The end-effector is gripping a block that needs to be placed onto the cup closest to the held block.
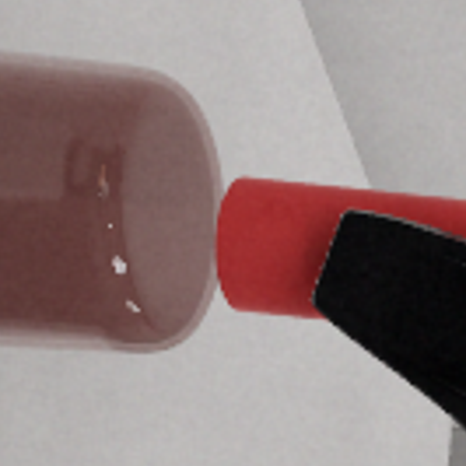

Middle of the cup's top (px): (179, 216)
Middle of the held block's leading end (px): (239, 244)
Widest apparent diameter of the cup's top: 261 px
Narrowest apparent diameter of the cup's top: 106 px
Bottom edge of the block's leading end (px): (237, 311)
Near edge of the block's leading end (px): (213, 242)
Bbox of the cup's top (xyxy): [121, 83, 227, 344]
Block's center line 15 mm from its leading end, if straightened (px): (309, 250)
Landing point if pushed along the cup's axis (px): (158, 237)
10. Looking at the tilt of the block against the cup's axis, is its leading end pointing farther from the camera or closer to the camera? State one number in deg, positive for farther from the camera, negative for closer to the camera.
0
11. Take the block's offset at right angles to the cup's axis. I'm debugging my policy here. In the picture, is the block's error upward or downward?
Downward
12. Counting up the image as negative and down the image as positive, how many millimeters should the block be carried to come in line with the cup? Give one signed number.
-4.8 mm
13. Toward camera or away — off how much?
10.4 mm toward the camera.
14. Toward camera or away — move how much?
10.4 mm away from the camera.
